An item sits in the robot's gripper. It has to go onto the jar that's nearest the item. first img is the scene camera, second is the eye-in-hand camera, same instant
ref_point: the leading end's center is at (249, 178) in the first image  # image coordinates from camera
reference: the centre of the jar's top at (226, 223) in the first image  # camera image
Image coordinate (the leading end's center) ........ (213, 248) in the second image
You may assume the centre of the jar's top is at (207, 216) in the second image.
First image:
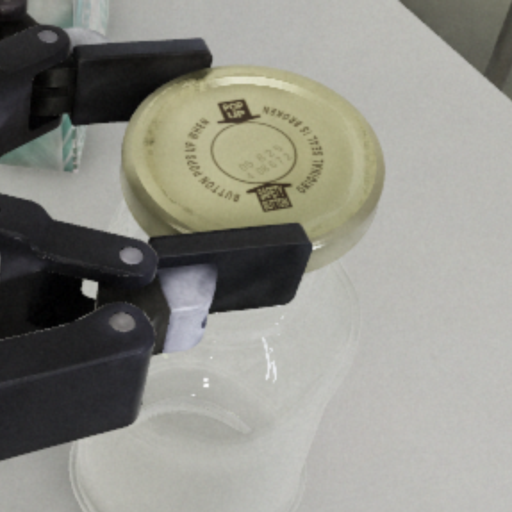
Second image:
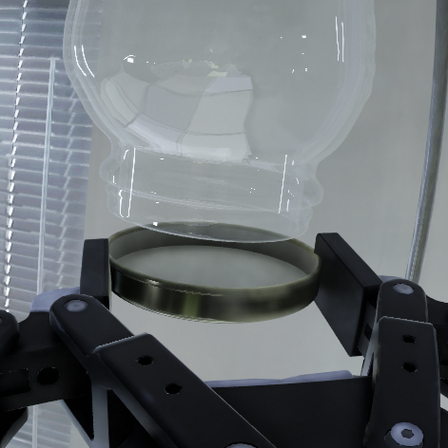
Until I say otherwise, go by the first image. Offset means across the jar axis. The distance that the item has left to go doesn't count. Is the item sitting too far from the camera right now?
Yes

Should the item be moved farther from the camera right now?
No

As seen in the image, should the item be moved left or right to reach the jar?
Left

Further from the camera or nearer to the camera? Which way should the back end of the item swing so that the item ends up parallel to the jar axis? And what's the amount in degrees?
nearer, 3.2°

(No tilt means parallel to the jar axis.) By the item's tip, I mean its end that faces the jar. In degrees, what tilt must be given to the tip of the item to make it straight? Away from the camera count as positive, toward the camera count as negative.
+3.2°
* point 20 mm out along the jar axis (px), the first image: (234, 173)
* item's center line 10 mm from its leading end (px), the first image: (254, 151)
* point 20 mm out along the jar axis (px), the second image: (199, 282)
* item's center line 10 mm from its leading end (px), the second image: (210, 279)
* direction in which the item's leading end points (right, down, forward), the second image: [0.03, -0.98, -0.21]
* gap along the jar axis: 11.2 mm
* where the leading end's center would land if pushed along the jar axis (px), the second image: (217, 212)
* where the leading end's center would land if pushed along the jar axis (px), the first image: (244, 206)

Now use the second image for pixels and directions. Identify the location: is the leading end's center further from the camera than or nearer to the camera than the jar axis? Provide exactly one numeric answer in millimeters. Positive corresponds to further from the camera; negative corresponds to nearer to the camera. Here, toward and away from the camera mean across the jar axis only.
7.1

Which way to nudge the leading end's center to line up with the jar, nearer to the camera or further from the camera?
nearer
